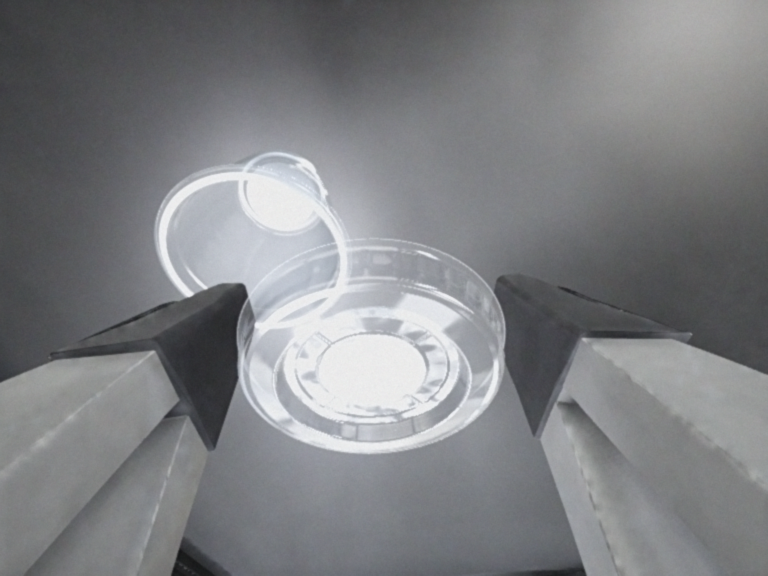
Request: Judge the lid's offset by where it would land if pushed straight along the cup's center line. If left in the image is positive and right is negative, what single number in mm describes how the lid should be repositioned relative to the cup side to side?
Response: +25.8 mm
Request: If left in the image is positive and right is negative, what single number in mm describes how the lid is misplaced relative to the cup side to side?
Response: -25.8 mm
